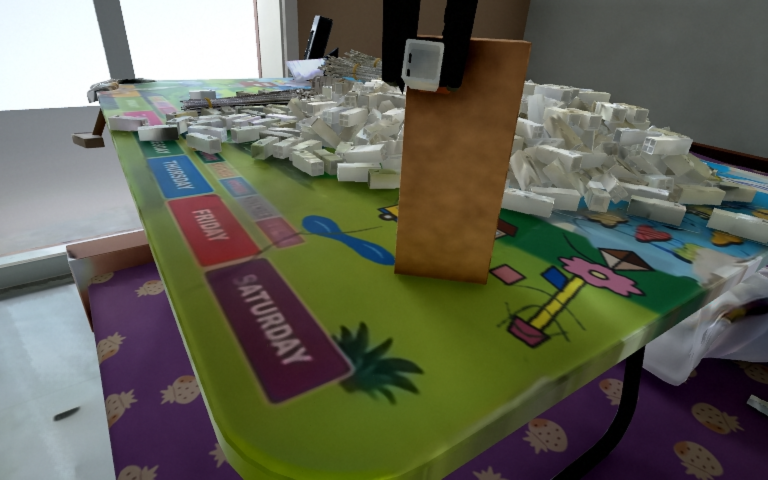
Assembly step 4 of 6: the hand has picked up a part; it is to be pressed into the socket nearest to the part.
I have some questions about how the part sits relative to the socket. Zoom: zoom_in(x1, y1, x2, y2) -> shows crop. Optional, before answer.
zoom_in(370, 30, 470, 130)
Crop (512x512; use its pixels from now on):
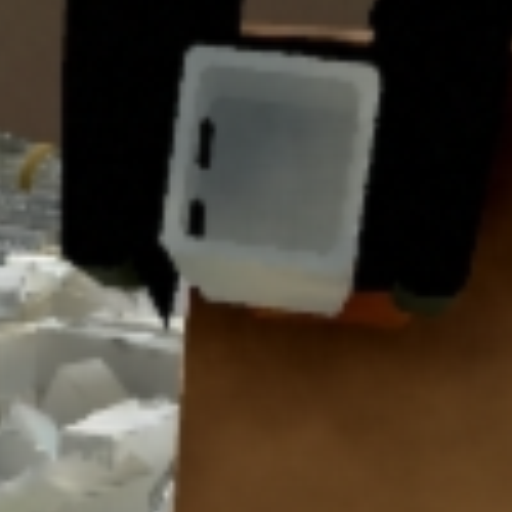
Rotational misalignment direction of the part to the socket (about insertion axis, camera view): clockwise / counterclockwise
clockwise
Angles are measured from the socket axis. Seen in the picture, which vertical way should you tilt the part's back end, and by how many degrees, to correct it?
Down, 13°
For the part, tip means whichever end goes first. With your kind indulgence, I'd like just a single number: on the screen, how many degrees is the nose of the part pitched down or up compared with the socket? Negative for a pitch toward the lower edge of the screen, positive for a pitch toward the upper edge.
-13°
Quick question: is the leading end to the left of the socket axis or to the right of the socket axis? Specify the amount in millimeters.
3.2 mm left
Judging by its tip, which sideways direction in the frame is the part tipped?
Left
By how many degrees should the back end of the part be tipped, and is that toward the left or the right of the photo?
2°, toward the left.
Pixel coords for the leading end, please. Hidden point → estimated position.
(281, 231)
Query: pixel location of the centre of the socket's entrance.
(336, 235)
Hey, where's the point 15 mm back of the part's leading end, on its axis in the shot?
(275, 194)
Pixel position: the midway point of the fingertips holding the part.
(267, 273)
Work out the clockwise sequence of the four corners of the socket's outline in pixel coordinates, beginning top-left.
(260, 140), (429, 151), (409, 327), (246, 316)
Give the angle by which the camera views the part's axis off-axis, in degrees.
7
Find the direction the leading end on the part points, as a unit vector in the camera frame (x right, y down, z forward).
[0.12, -0.24, 0.96]
